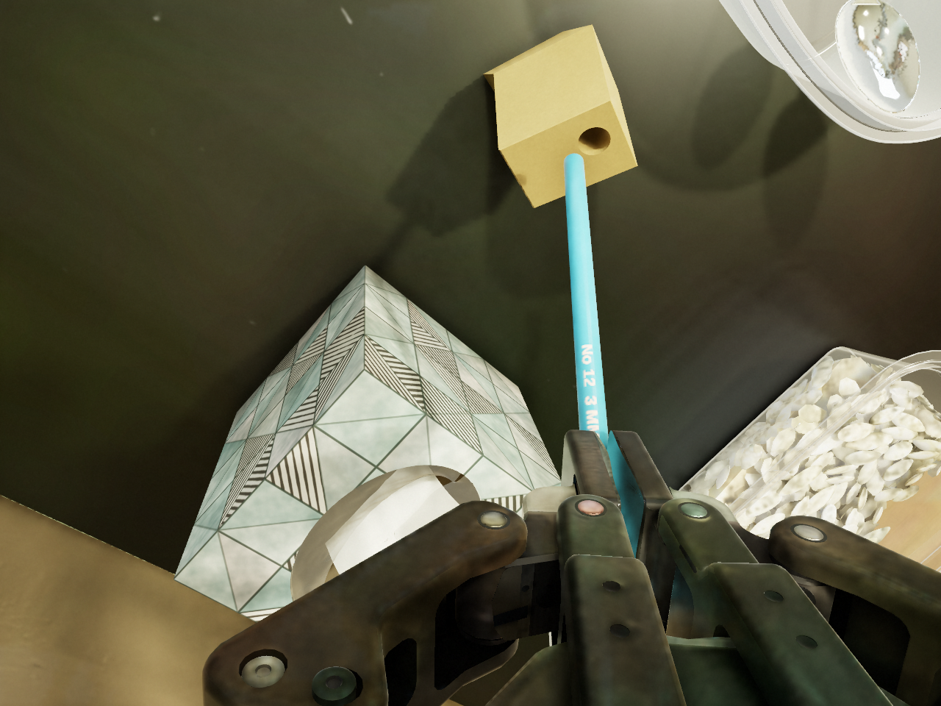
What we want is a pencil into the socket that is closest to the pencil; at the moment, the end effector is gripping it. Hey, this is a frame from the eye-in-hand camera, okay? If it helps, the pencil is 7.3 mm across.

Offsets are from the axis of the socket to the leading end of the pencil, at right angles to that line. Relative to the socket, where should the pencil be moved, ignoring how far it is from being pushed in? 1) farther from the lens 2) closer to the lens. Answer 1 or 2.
1

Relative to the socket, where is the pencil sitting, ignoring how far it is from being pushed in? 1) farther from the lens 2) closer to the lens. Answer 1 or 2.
2

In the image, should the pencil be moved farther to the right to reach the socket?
Yes

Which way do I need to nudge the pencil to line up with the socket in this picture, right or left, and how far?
Right, 8.7 mm

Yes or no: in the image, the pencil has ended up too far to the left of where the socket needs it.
Yes

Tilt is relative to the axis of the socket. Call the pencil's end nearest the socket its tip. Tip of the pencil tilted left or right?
Right
